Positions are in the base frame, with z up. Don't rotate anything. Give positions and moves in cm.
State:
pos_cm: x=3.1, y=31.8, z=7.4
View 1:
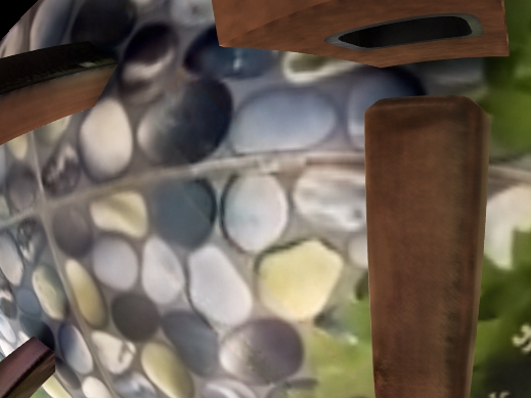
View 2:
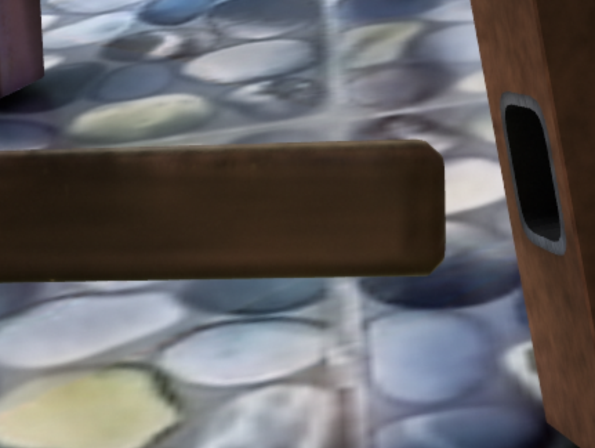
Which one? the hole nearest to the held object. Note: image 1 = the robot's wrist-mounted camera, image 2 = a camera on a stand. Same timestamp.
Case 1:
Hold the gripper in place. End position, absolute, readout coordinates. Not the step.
x=3.1, y=31.8, z=7.4
